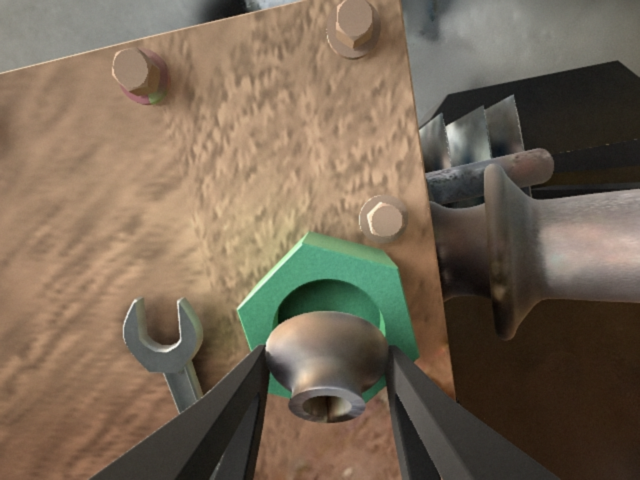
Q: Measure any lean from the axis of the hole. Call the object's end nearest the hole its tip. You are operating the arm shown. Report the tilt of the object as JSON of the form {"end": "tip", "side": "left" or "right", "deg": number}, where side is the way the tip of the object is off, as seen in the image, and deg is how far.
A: {"end": "tip", "side": "left", "deg": 2}
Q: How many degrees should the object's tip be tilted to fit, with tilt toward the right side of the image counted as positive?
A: 2°
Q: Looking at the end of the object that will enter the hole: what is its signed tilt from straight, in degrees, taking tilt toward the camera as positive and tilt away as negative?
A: 28°
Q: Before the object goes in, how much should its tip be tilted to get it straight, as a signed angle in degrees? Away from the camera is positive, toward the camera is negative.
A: +28°
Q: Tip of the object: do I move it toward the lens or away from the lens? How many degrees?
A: Away from the lens, 28°
